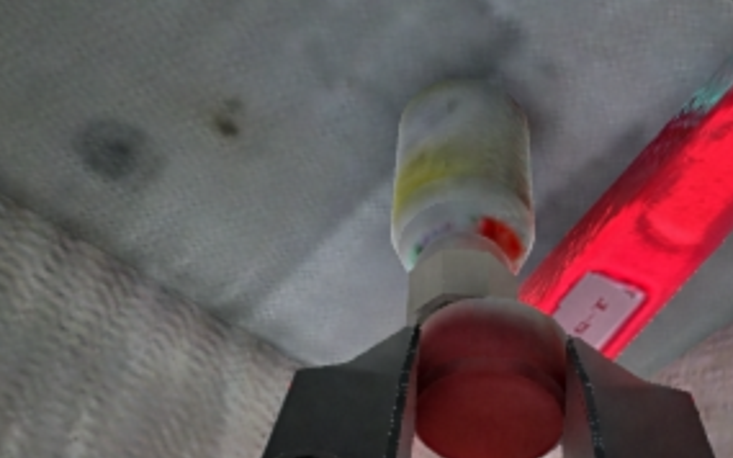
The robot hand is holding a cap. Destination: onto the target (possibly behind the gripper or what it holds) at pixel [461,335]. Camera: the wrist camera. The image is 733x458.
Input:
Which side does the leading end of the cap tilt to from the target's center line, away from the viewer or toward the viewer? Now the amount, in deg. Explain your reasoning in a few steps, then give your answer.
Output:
If it were straight, the cap would be seen about 46° from end-on
It's seen about 46° from end-on
Its tail end leans 46 - 46 = 0°
=> 0 deg
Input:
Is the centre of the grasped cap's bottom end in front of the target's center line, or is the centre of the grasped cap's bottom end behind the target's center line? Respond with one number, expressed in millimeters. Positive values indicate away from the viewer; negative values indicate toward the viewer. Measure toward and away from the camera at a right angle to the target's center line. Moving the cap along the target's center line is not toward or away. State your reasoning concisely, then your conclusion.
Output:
Leading end at [493, 352], target at [461, 335]
Gap along the axis ≈ 7.2 mm
Pushed straight on, it lands at [493, 317]
Its miss has a component of 16.9 px toward the viewer
Scale that way ≈ 4.82 px/mm
Offset = 16.9 / 4.82 = 3.5 mm
=> -3.5
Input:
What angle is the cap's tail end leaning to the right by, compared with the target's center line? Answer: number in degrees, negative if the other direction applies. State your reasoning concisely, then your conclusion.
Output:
Leading end at [493, 352]
10 mm back along its center line: [489, 405]
If it were straight, that would be at [494, 405]
The difference has a component of 5.6 px to the left
At about 7.33 px/mm, that's 5.6 / 7.33 = 0.8 mm
Its tail end leans asin(0.8 / 10) = 5° that way, so its leading end points to the right
=> -5
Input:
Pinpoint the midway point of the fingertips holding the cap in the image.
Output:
[491, 347]
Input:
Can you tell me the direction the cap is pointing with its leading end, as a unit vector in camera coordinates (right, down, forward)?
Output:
[0.01, -0.69, 0.73]
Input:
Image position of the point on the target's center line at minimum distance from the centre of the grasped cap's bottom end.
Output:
[461, 370]
